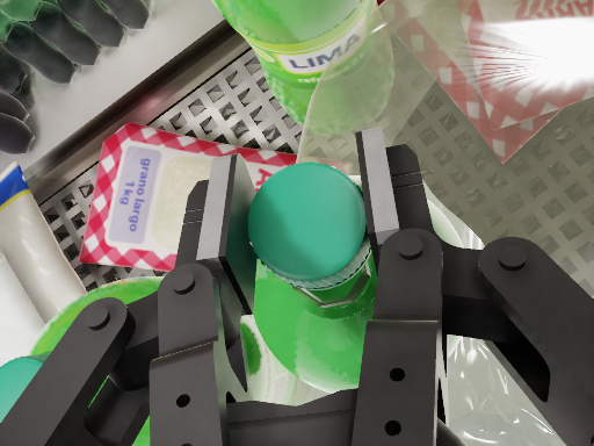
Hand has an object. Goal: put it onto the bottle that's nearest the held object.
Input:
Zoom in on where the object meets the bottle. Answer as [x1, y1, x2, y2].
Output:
[190, 150, 430, 390]
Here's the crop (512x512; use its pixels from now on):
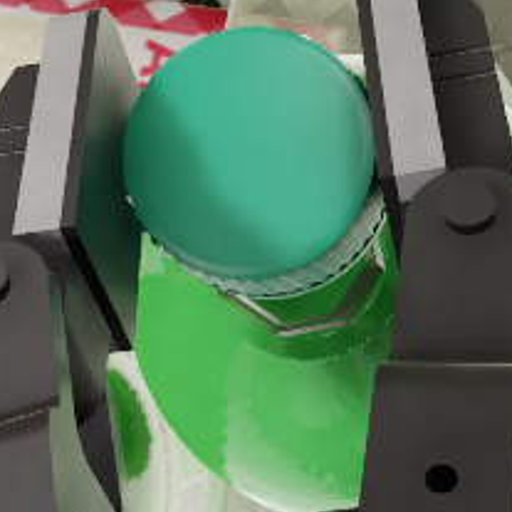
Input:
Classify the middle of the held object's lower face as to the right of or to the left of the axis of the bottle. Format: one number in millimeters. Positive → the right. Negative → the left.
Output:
+2.6
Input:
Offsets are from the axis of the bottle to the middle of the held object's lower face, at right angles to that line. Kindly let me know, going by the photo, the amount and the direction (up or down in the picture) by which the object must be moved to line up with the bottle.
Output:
Down, 6.0 mm
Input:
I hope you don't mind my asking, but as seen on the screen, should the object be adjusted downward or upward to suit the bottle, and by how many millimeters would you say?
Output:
Downward, 6.0 mm
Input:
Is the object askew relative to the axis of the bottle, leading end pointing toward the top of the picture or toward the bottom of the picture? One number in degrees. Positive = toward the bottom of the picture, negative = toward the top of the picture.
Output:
+2
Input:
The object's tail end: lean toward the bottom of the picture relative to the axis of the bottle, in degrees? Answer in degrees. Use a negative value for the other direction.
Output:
-2
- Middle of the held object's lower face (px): (270, 175)
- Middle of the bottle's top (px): (290, 246)
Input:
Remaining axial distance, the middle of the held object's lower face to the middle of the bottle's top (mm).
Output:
Can't tell exactly from nearly end-on: roughly 17 to 38 mm. A look from the side would settle it.
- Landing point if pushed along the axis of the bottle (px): (306, 206)
